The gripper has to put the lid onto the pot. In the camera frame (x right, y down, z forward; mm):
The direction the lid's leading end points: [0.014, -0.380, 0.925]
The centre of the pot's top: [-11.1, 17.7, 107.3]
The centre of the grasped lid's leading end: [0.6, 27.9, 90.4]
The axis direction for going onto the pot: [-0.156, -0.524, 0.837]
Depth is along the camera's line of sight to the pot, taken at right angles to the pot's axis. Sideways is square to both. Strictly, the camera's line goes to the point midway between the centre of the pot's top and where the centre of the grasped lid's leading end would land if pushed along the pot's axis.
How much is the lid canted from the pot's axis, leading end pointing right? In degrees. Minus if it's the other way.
9
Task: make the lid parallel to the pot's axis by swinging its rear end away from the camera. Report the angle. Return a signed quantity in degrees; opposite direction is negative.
11
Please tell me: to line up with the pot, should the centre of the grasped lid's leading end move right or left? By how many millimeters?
9 mm left
